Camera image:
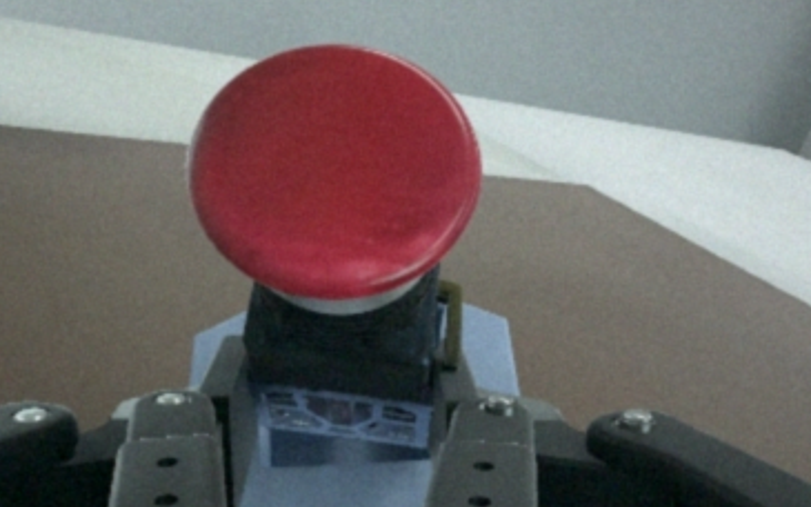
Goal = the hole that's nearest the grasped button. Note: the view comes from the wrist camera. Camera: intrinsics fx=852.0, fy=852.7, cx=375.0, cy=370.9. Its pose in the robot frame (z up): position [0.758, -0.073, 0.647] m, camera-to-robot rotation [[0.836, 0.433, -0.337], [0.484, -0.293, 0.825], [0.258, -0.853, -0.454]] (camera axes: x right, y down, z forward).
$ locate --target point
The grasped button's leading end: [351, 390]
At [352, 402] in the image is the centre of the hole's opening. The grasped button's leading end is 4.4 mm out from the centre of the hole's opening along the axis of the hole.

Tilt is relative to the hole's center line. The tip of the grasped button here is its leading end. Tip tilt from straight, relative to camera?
10° away from the camera.

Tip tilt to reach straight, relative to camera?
10° toward the camera.

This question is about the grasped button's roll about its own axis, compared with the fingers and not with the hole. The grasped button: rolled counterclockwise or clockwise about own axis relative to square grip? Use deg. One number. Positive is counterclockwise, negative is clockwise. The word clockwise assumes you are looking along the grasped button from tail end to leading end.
-10

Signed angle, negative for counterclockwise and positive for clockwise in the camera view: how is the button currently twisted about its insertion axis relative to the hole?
11°

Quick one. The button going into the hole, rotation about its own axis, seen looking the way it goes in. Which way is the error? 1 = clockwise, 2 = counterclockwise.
1

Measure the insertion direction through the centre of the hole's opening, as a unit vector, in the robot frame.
[0.00, 0.53, -0.85]

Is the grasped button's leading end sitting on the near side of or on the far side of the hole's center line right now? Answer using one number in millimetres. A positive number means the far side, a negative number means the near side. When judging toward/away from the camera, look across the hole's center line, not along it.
0.2

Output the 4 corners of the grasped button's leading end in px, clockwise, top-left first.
[280, 333], [439, 353], [426, 450], [259, 428]

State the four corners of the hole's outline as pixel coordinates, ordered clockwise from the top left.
[259, 351], [442, 341], [455, 458], [254, 469]

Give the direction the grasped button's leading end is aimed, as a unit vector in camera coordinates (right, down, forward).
[0.02, 0.42, 0.91]

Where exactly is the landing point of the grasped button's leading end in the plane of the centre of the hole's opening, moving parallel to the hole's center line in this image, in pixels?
[352, 401]

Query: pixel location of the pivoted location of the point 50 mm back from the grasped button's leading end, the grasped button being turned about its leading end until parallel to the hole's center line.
[333, 222]
